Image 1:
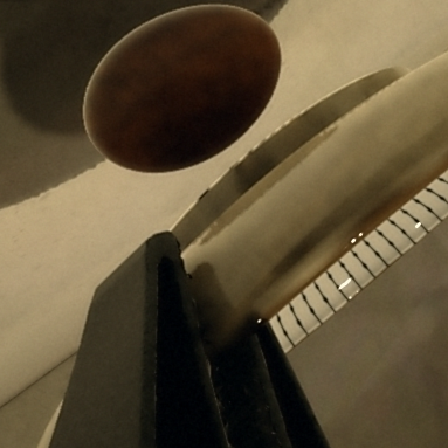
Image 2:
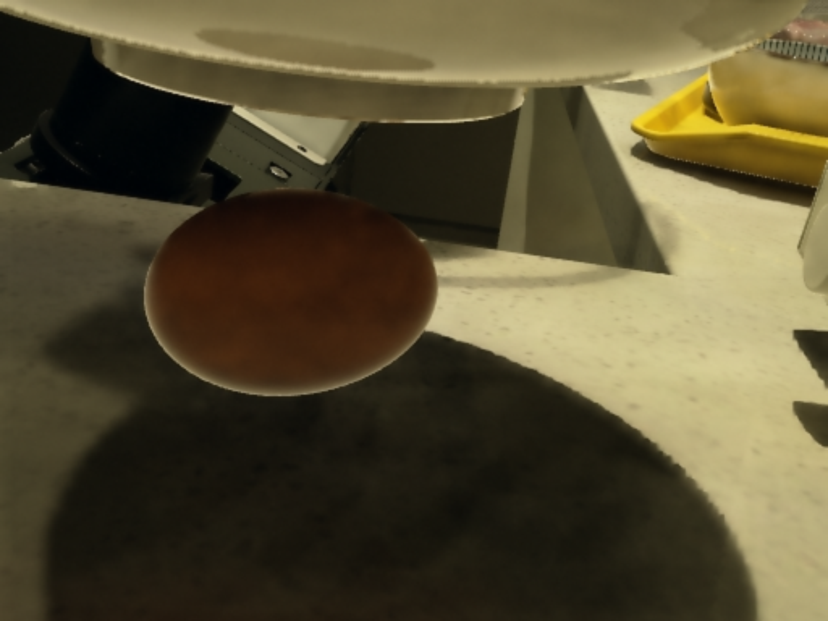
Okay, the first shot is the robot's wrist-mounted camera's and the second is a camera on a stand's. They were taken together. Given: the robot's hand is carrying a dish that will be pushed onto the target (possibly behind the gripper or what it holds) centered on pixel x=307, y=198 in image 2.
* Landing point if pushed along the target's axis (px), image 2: (306, 176)
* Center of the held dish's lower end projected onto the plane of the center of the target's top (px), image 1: (226, 116)
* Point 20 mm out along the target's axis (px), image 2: (316, 98)
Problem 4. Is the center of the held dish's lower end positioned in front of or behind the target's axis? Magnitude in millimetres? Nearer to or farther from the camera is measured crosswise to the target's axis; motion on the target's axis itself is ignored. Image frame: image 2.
17.0 mm behind
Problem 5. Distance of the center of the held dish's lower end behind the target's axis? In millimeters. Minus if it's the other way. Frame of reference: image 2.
17.0
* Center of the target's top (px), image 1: (230, 136)
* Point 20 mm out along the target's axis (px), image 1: (275, 190)
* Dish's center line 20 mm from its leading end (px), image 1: (330, 240)
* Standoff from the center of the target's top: 21.8 mm
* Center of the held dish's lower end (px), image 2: (314, 74)
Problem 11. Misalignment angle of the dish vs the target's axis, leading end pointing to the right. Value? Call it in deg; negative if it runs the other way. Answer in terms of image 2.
0
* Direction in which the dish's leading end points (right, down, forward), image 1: [-0.63, -0.74, 0.22]
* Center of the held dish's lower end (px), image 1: (279, 179)
